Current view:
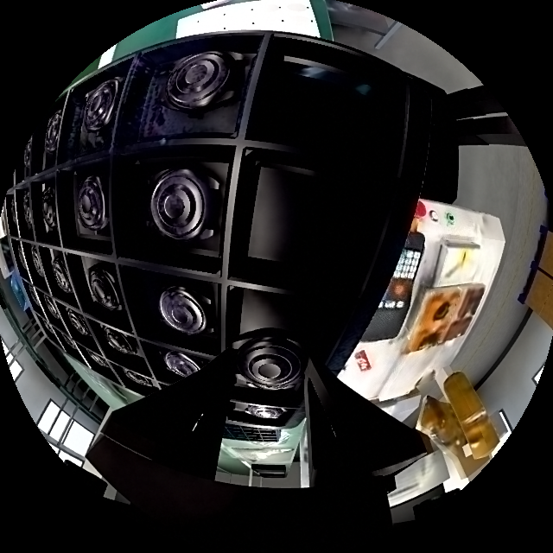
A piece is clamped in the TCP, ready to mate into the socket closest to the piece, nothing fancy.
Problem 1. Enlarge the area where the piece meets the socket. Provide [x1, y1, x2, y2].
[130, 160, 430, 460]
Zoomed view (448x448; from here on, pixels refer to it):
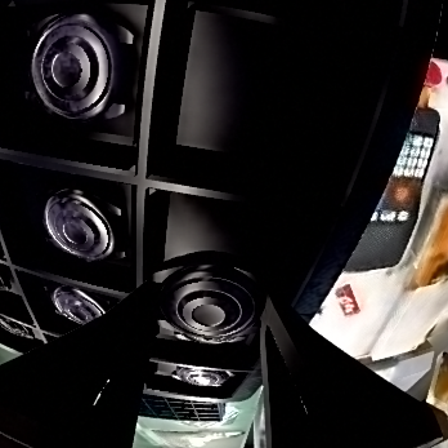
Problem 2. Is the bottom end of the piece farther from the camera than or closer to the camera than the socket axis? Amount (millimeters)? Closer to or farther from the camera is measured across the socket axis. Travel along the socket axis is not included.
3.3 mm farther
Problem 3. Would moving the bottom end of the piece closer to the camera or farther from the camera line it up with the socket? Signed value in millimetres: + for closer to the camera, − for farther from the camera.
+3.3
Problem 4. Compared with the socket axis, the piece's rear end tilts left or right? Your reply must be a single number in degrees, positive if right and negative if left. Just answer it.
0
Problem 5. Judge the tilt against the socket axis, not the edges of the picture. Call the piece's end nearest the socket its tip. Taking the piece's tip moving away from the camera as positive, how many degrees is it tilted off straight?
6°
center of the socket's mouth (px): (230, 267)
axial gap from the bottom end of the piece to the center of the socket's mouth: 9.4 mm
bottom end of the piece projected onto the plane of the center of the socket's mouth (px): (211, 272)
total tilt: 6°
